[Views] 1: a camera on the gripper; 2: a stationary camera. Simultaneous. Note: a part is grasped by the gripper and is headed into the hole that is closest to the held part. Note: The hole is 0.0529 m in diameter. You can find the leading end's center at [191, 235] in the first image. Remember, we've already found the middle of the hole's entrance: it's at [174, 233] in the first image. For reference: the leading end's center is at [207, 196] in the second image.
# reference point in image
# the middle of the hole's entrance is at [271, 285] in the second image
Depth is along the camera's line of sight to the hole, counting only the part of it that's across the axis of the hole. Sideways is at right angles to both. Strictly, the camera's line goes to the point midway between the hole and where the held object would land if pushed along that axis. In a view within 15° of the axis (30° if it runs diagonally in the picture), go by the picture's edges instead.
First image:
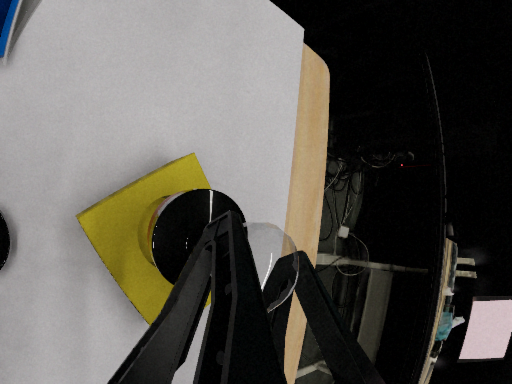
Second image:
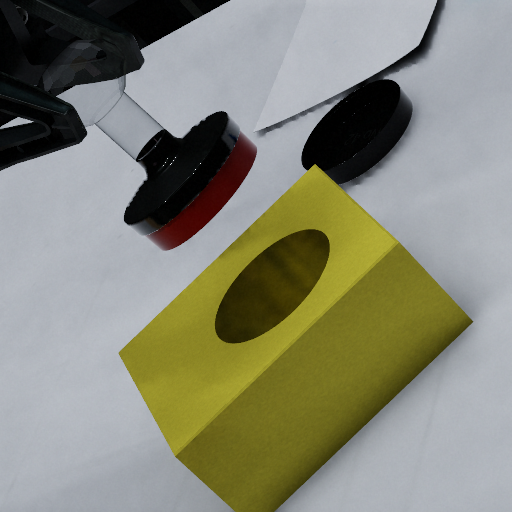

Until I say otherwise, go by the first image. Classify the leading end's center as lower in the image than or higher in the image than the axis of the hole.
Higher
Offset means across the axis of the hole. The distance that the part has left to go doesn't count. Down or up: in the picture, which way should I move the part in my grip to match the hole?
down
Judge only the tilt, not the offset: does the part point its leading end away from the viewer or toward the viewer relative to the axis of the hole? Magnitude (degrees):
Away, 3°
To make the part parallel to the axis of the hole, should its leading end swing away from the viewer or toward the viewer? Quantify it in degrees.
Toward, 3°
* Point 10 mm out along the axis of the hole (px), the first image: [180, 234]
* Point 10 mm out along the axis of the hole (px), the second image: [253, 267]
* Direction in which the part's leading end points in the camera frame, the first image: [-0.58, -0.07, 0.81]
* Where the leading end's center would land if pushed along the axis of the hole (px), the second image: [279, 269]
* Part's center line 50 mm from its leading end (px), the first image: [241, 262]
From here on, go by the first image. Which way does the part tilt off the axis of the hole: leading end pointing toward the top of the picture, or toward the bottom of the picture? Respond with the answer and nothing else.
Up
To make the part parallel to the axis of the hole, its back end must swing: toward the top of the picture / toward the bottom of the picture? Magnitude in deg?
Up, 8°
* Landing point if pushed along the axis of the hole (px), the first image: [164, 230]
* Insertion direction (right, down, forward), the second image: [0.64, 0.65, 0.42]
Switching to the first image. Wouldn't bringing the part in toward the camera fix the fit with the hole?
No
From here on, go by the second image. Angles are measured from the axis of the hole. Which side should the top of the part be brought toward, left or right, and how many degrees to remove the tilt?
Right, 3°
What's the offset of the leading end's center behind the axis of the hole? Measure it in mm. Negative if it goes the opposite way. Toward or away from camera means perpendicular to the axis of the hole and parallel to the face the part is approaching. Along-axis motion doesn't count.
+4.5
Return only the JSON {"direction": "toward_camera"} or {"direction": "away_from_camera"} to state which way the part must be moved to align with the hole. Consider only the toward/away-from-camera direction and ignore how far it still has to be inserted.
{"direction": "toward_camera"}
